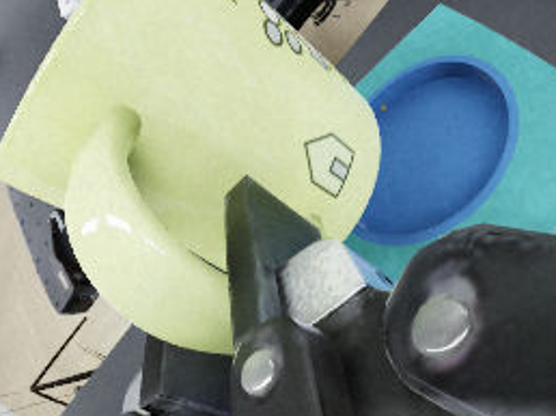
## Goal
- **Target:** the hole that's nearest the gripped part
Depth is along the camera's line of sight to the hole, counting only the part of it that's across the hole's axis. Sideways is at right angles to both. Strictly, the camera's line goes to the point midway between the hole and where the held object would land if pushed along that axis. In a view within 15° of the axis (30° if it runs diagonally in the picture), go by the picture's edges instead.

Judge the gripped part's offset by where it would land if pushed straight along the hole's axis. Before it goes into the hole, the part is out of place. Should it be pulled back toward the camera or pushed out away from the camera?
Pulled back
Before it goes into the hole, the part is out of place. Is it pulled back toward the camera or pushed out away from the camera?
Pushed out
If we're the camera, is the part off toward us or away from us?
away from us
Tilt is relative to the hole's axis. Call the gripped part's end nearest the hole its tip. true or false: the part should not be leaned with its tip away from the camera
true
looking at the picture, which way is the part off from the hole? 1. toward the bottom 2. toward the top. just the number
1
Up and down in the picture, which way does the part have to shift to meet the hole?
Up
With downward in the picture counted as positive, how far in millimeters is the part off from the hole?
+45 mm
